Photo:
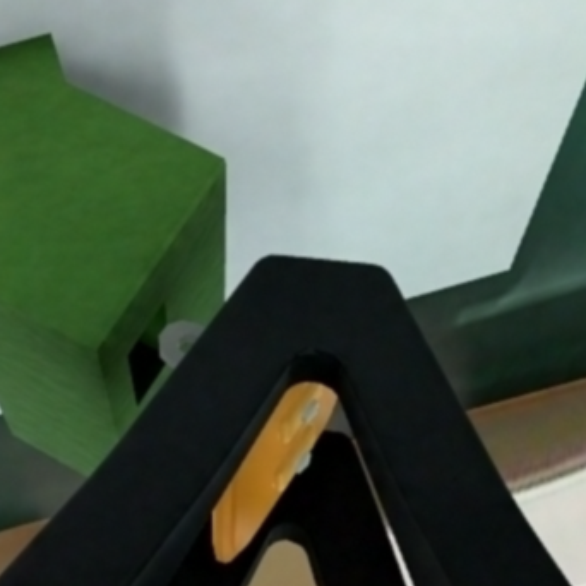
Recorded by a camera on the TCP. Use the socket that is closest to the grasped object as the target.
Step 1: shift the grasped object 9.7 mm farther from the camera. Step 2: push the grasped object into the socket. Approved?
No. Tilt the grasped object's back end 5° farther from the camera, pivoting on its leading end. Twist it 8° counterclockwise, as seen from its back end. Then make that move, and guide it straight in.

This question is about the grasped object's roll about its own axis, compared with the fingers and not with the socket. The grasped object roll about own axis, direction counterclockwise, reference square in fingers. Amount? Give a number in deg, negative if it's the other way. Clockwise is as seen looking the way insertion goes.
1

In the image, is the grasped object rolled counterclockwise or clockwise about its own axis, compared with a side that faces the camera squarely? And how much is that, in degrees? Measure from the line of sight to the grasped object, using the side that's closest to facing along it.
clockwise, 28°
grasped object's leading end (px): (164, 362)
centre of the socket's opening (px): (150, 356)
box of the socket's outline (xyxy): [127, 300, 170, 407]
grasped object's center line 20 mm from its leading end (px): (303, 435)
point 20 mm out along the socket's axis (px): (279, 425)
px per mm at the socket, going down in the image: 7.4
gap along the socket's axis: 4.8 mm
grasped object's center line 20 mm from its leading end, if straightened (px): (305, 437)
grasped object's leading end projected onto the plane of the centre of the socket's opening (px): (132, 345)
